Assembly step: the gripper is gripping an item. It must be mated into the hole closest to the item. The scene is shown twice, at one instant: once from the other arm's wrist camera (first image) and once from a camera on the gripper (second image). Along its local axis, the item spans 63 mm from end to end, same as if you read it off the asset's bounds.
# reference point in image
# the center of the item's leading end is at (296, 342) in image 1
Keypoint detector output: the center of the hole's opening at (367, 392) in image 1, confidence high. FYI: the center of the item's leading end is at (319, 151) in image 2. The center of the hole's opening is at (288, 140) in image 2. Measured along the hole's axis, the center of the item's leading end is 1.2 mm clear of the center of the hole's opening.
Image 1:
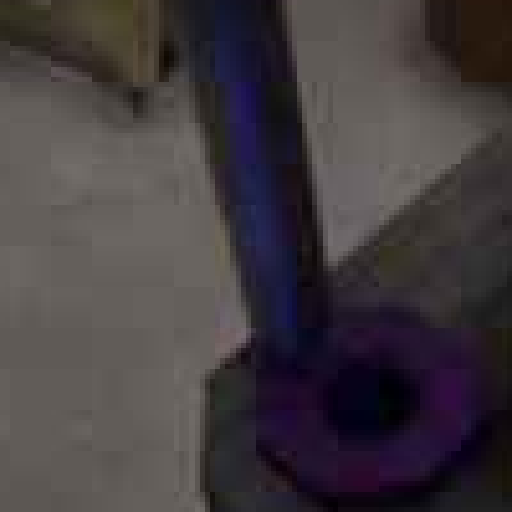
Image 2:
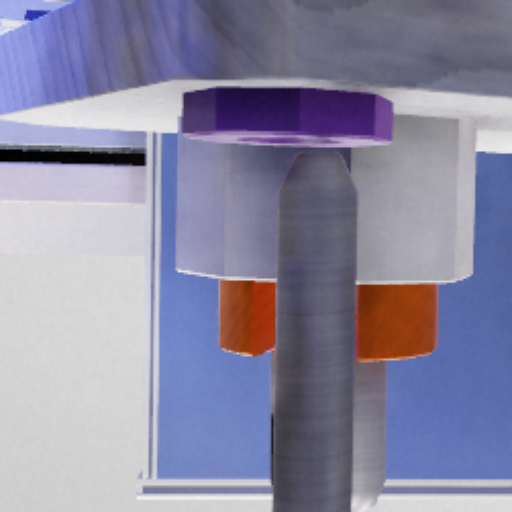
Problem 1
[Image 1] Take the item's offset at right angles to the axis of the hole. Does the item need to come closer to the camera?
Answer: Yes.

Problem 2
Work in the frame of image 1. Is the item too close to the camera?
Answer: No.
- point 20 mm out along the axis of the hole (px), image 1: (350, 224)
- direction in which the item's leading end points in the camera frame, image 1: [0.02, 0.50, 0.86]
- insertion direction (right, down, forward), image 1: [0.00, 0.50, 0.87]
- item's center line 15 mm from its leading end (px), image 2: (315, 324)
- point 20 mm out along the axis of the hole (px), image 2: (284, 356)
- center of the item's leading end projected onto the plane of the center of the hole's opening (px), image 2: (319, 137)
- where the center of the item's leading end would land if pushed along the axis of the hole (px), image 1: (297, 351)
